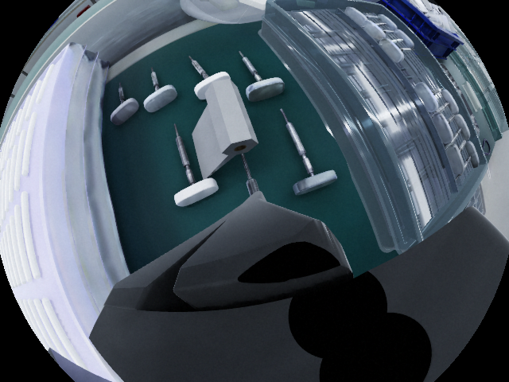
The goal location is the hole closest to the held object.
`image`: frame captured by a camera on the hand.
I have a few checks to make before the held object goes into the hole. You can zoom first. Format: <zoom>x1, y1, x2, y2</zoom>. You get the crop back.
<zoom>190, 120, 290, 220</zoom>
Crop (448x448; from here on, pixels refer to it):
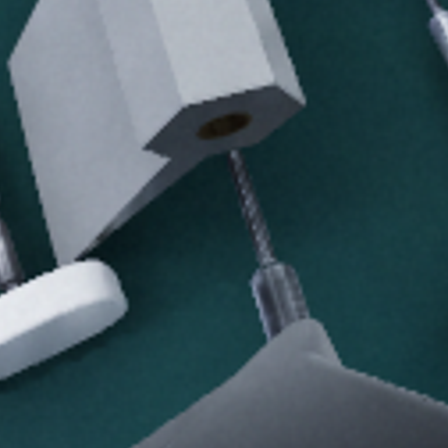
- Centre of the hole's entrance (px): (224, 126)
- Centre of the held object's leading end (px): (233, 152)
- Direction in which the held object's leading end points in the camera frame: [-0.29, -0.90, 0.31]
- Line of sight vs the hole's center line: 69 deg
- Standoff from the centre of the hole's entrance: 2.8 mm
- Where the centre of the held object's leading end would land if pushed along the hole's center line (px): (227, 134)
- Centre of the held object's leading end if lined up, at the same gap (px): (230, 144)
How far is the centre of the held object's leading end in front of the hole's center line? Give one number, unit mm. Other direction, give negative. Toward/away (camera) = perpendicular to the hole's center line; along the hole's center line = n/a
-3.5
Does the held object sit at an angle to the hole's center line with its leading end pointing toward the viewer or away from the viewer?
Away
